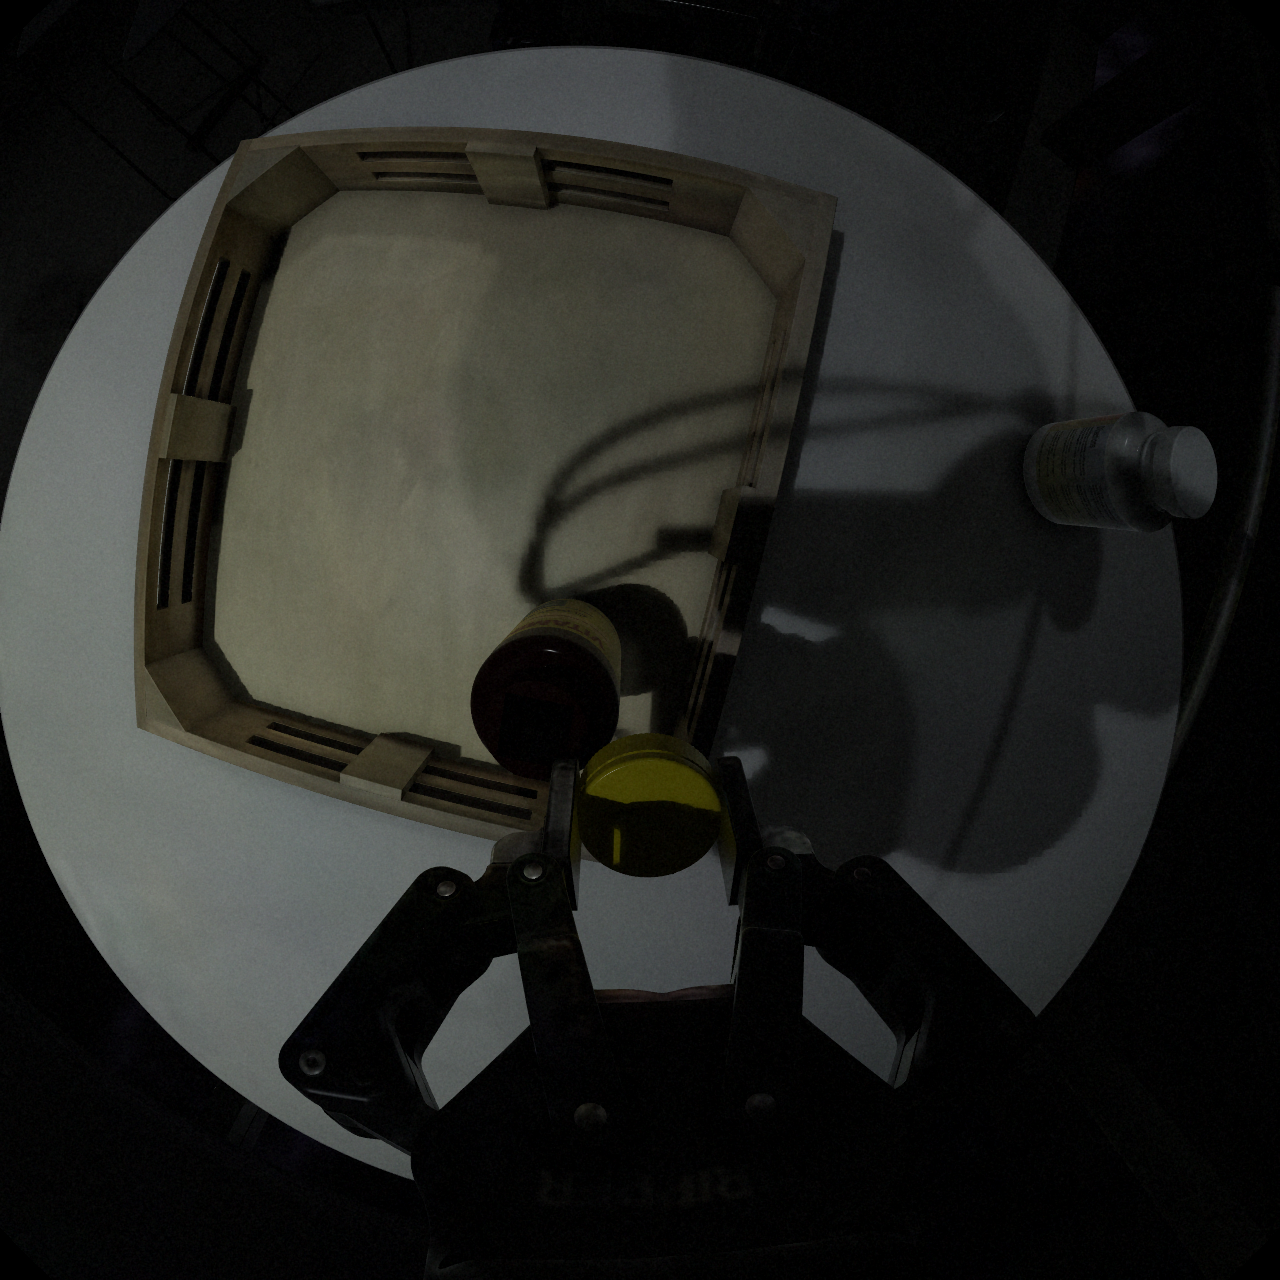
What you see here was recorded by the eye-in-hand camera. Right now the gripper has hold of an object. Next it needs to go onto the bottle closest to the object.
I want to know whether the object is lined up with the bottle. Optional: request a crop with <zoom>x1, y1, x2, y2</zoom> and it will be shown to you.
<zoom>380, 520, 880, 1020</zoom>
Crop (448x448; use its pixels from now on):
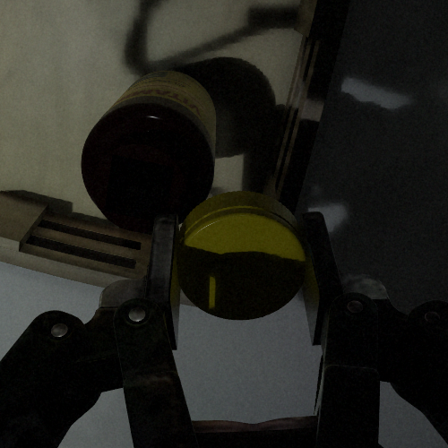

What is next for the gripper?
Tilt the object's rear end 5° toward the camera, pivoting on its leading end. Move the object 35.4 mm left and 8.7 mm toward the camera. Then push it straight on.
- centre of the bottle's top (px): (138, 189)
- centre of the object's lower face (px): (239, 246)
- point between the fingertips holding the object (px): (239, 235)
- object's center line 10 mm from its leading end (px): (241, 263)
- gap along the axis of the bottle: 14.6 mm
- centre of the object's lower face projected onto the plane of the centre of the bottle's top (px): (238, 227)
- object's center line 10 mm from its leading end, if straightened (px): (241, 261)
